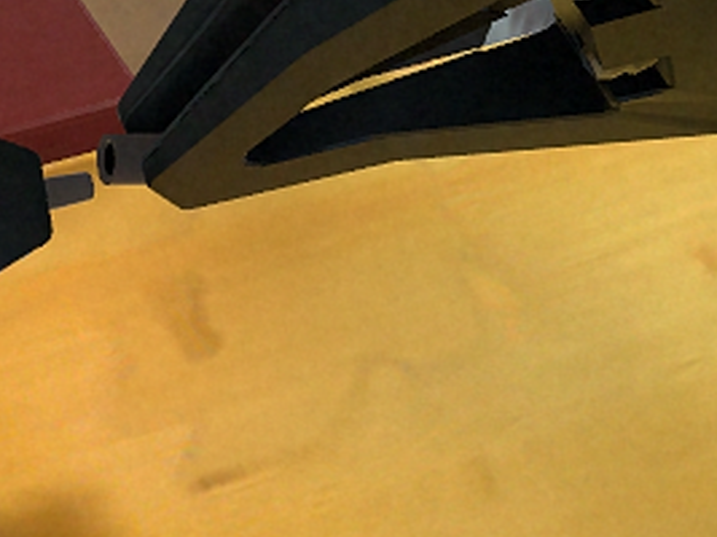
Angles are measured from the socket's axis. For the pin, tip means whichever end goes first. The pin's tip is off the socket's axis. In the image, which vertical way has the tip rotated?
Up
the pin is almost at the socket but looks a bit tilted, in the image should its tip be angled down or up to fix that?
its tip should be angled down.
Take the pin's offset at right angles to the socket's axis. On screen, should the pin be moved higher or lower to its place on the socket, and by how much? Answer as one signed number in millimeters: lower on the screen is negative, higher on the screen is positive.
+4.1 mm
